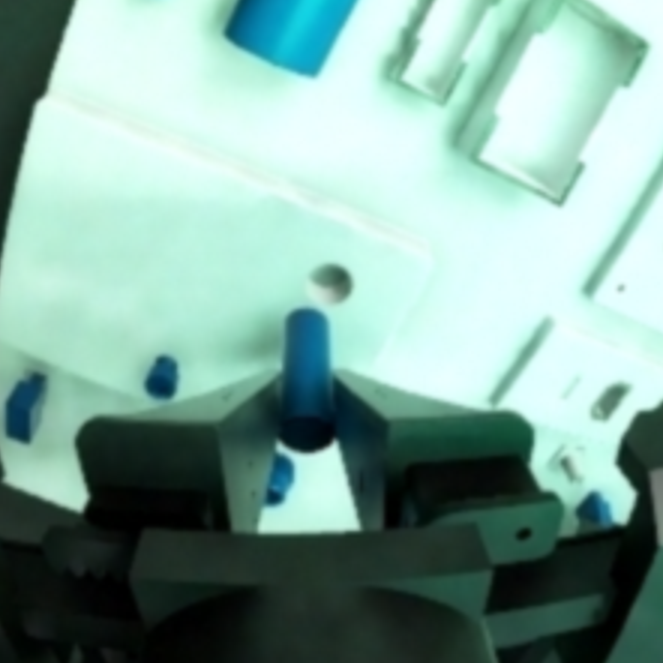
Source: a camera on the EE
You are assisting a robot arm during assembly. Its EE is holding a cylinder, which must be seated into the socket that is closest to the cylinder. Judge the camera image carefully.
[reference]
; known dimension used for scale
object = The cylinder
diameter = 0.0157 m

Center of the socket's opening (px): (329,285)
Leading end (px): (306,325)
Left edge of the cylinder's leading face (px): (283,326)
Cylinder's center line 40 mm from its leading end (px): (306,412)
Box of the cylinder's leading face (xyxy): [283, 306, 329, 343]
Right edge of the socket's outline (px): (352,284)
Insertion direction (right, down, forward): [-0.08, -0.43, 0.90]
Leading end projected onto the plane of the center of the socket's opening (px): (306,299)
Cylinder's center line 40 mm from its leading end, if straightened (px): (307,402)
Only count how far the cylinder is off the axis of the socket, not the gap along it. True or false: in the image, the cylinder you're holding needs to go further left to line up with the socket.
False
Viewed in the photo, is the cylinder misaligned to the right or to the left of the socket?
Left
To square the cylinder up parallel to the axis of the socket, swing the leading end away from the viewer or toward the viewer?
Away
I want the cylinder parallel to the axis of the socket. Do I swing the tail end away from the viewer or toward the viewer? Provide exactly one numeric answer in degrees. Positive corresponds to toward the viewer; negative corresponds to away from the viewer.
6
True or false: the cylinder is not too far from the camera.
False
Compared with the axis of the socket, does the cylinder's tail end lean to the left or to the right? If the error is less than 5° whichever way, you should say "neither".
neither
